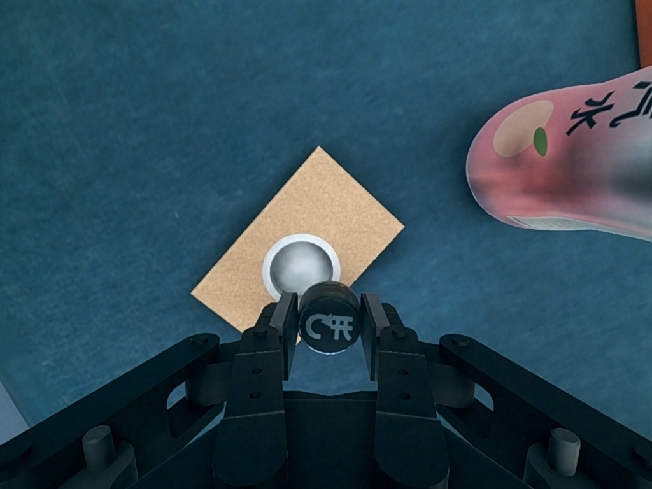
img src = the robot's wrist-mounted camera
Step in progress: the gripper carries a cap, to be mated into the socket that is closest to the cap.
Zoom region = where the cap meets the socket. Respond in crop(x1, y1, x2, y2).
crop(250, 200, 430, 380)
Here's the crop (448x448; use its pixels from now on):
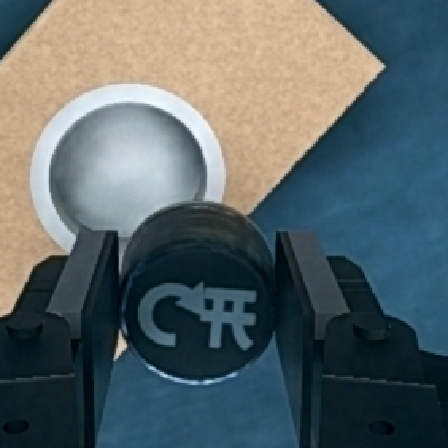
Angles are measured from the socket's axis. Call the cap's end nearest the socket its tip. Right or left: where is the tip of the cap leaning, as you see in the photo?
right
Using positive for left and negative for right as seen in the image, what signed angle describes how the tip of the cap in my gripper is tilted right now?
-6°
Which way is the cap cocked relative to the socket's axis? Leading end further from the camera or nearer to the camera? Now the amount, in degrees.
Nearer, 3°
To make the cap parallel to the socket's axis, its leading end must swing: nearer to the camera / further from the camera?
Further
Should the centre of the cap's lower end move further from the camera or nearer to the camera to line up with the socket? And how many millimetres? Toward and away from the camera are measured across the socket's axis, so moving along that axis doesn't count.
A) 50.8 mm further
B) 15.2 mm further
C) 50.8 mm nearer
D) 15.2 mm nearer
D
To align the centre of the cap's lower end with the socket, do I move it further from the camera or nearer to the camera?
Nearer
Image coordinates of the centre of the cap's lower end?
[197, 270]
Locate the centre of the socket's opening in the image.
[128, 179]
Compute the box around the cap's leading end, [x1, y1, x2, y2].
[121, 199, 274, 339]
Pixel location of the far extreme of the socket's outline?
[140, 253]
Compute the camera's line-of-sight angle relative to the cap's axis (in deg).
25°
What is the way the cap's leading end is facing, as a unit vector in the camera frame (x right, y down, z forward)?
[0.02, -0.25, 0.97]
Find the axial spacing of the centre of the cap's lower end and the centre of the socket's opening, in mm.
21.7 mm
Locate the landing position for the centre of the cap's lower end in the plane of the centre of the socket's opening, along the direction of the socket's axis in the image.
[188, 235]
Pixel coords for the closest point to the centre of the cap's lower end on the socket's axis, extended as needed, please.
[129, 208]
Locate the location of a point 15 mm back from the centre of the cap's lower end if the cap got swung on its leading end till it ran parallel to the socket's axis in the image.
[205, 300]
